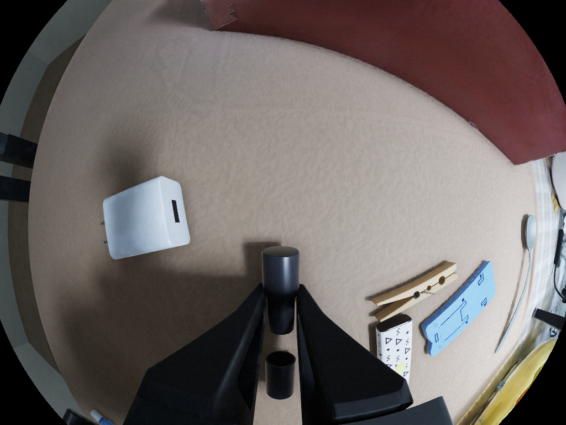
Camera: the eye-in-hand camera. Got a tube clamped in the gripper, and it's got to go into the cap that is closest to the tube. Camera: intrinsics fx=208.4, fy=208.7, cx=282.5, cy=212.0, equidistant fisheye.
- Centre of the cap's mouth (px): (280, 358)
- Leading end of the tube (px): (281, 327)
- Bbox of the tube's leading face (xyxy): [268, 320, 294, 334]
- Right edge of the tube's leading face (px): (294, 327)
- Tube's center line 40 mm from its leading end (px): (280, 258)
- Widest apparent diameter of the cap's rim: 27 px
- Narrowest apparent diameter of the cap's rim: 15 px
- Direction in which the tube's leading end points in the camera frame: [0.00, 0.99, 0.10]
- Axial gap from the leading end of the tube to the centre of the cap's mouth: 23.5 mm
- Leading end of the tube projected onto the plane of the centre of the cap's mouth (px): (280, 360)
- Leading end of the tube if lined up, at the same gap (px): (281, 325)
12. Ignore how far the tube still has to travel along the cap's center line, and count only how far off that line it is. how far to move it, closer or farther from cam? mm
farther, 1.9 mm
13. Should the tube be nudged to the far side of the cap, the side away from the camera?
Yes
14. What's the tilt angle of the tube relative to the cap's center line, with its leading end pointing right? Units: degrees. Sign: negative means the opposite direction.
1
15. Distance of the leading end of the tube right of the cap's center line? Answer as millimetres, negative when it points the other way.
0.0
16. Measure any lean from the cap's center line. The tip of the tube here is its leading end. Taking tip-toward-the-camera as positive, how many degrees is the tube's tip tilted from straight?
-9 degrees
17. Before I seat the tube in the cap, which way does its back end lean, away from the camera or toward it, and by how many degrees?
Toward the camera, by 9 degrees.
